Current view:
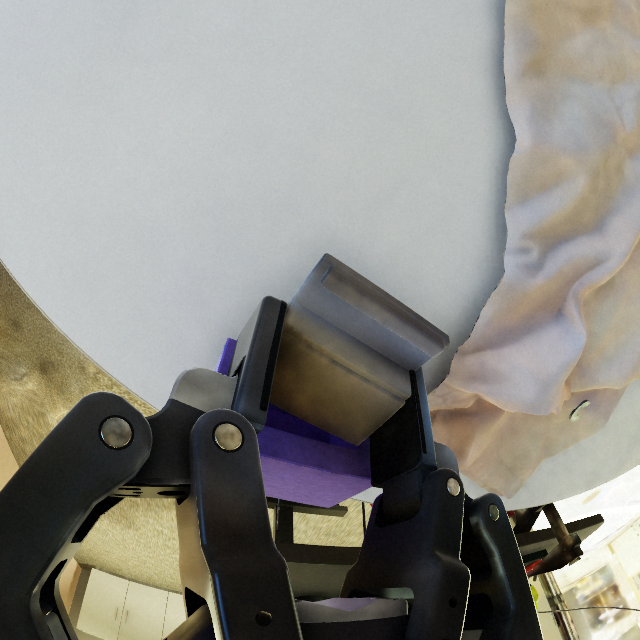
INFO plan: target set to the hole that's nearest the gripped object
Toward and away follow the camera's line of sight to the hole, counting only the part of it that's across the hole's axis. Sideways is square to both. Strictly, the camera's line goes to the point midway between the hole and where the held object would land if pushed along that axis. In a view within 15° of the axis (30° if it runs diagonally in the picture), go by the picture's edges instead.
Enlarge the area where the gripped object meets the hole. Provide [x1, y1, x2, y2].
[180, 210, 430, 460]
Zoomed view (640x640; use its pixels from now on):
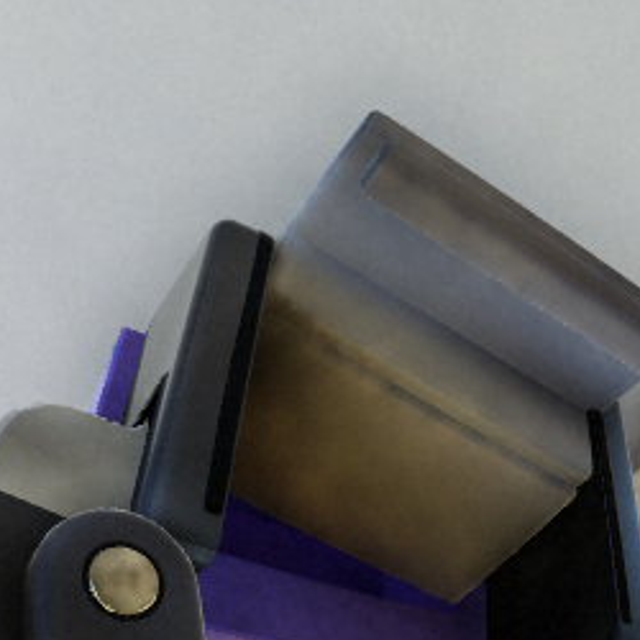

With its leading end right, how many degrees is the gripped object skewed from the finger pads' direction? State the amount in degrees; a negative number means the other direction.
0

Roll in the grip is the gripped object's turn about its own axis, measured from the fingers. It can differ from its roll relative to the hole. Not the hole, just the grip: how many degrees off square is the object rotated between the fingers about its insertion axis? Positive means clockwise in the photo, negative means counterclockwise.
9°

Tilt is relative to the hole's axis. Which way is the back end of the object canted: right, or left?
It's canted right.

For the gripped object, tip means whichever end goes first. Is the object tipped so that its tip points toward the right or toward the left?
Its tip points toward the left.

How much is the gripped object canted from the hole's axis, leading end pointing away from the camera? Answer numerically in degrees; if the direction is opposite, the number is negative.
2

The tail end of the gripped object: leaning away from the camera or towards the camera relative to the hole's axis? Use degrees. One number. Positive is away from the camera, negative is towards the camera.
-2

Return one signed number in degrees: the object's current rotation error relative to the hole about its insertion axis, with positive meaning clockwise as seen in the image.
9

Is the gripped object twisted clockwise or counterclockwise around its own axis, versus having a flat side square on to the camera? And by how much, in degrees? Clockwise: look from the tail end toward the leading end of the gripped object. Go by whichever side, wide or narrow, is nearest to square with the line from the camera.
26° counterclockwise

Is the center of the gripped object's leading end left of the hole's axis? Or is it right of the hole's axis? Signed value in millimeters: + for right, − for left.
-2

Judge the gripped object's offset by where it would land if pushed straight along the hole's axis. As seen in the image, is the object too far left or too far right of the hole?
Too far left

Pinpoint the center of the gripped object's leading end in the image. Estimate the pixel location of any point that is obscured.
(326, 475)

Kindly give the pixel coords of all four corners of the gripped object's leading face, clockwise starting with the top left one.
(203, 339), (470, 488), (452, 608), (148, 454)

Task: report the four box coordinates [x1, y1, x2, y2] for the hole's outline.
[143, 399, 457, 616]

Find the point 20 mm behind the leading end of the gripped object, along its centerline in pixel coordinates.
(414, 398)

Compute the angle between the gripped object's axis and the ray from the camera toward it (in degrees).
40

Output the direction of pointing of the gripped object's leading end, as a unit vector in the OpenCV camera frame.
[-0.51, 0.59, 0.63]

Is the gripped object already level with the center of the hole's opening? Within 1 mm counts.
No

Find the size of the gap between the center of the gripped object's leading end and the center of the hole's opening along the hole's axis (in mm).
7

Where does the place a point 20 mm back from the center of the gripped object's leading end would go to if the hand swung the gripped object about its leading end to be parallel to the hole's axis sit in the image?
(405, 385)

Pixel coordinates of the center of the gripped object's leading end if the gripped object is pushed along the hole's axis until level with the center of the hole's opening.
(304, 500)
